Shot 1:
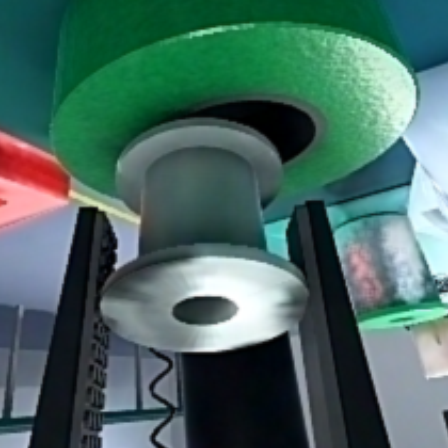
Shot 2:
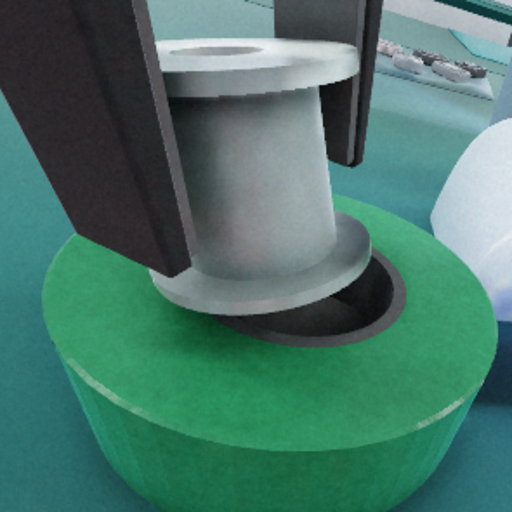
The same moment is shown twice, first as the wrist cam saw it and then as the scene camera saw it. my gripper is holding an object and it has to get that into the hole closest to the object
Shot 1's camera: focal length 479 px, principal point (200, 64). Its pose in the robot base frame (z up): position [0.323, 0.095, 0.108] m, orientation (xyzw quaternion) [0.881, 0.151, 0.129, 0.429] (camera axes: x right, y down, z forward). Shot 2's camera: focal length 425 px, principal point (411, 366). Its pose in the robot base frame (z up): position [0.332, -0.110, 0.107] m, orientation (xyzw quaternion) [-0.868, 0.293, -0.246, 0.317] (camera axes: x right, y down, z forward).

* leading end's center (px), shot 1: (199, 175)
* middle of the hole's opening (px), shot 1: (236, 144)
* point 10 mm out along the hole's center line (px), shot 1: (240, 173)
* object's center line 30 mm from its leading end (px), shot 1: (203, 271)
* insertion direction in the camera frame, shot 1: [-0.10, -0.79, 0.60]
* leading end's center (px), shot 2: (267, 255)
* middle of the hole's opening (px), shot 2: (303, 274)
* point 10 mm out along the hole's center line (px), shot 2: (306, 242)
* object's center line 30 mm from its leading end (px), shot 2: (232, 112)
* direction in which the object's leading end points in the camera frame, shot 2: [0.00, 0.75, 0.67]
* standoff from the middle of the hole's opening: 10.6 mm
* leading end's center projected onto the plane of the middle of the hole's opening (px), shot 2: (266, 291)
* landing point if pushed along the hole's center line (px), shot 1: (196, 144)

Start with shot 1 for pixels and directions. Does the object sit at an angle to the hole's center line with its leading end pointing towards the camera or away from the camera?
away

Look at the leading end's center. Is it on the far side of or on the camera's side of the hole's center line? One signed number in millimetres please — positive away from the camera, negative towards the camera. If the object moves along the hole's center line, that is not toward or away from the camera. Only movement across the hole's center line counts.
-3.5

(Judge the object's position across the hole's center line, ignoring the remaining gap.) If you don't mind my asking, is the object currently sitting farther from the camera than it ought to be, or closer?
closer
